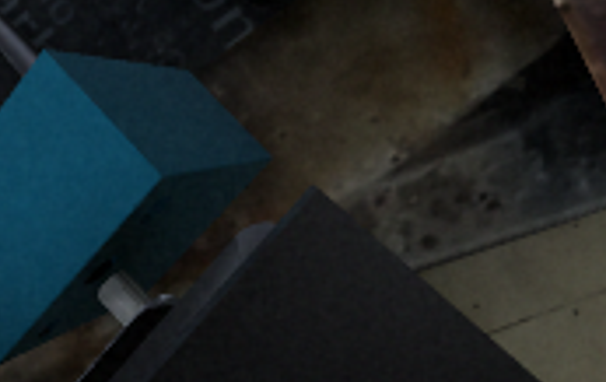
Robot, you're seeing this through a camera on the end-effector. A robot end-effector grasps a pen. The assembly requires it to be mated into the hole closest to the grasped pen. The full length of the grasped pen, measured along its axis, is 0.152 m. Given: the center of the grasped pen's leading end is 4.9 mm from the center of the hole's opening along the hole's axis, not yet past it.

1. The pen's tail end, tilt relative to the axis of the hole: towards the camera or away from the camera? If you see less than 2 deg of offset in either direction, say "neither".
Towards
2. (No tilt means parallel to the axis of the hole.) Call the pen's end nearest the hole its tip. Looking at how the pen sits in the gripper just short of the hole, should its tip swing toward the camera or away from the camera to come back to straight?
Its tip should swing 12° toward the camera.
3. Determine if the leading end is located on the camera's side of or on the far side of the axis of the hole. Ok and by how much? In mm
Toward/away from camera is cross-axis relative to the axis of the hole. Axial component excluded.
Can't tell exactly from this view: probably between 2.0 mm to the camera's side and 15.0 mm to the far side. I'd look again from closer, or from another side.
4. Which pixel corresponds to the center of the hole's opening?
(100, 271)
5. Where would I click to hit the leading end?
(113, 285)
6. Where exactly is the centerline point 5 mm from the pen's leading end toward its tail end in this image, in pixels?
(125, 298)
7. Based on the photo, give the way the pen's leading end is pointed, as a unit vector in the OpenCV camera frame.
[-0.68, -0.64, 0.37]
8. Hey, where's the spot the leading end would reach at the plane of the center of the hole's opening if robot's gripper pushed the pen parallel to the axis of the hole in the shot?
(101, 271)
